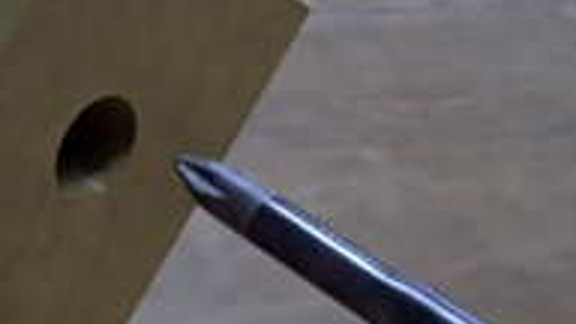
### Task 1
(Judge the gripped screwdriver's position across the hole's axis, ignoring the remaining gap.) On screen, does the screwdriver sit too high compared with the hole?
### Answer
Yes
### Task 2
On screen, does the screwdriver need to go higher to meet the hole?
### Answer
No
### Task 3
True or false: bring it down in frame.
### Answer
True
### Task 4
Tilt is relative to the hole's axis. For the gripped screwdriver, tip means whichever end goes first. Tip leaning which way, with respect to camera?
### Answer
Toward the camera.
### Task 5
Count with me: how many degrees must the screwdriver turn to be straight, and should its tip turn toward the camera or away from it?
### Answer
2 degrees, away from the camera.
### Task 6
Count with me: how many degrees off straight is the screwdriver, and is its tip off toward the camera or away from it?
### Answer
2 degrees, toward the camera.
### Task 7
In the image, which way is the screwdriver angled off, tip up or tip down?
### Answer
Tip up
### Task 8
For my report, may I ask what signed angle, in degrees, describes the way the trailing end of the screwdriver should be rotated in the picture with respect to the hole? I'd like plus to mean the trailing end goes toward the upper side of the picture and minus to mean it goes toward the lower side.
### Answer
+3°
